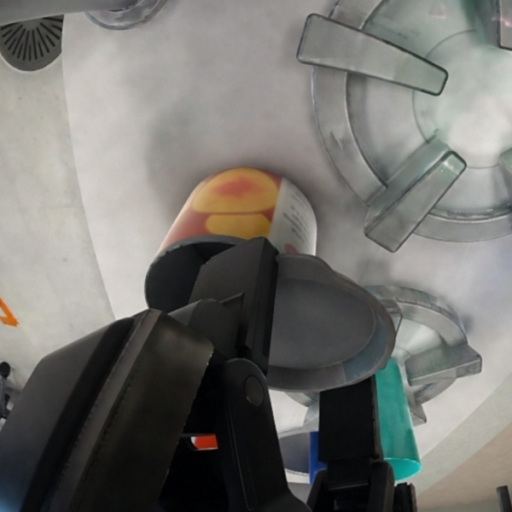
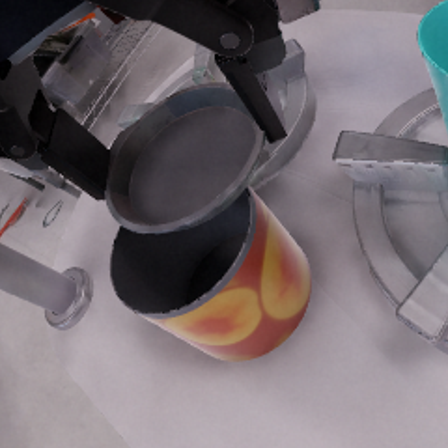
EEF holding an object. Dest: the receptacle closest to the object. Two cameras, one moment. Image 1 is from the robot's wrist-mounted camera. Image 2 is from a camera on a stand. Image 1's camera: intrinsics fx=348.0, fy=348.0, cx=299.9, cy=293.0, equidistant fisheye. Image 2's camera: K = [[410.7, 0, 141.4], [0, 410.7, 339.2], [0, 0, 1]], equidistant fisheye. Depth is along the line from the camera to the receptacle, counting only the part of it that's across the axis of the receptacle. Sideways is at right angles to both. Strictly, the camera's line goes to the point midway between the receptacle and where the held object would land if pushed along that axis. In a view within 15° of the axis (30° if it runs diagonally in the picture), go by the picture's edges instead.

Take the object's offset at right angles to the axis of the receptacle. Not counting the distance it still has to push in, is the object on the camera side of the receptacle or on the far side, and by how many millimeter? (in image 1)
On the camera side, 7 mm.

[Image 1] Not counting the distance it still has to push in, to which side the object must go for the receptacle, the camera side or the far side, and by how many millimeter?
To the far side, 7 mm.

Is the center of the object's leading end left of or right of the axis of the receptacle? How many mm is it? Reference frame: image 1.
Right, 25 mm

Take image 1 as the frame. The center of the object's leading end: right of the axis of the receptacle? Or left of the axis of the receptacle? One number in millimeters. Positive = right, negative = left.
25

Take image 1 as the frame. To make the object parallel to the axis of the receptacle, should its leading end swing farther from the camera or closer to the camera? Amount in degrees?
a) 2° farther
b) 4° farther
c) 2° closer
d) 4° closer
b

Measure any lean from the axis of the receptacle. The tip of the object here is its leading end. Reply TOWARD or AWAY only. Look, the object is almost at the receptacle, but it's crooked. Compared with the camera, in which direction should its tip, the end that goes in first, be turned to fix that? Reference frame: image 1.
AWAY
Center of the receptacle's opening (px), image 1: (224, 311)
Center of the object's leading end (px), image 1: (294, 323)
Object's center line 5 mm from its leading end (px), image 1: (292, 335)
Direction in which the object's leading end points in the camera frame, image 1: [0.06, -0.73, 0.68]
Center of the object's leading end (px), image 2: (190, 164)
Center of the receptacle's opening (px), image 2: (173, 233)
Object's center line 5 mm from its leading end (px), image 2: (182, 156)
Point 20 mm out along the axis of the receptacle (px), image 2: (136, 204)
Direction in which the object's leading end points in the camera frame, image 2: [0.60, 0.26, 0.75]
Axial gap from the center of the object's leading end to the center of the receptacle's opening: 6 mm
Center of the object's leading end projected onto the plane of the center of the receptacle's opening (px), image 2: (200, 174)
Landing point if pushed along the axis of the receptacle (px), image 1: (295, 310)

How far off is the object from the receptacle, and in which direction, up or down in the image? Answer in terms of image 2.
23 mm up

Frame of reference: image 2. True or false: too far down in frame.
False
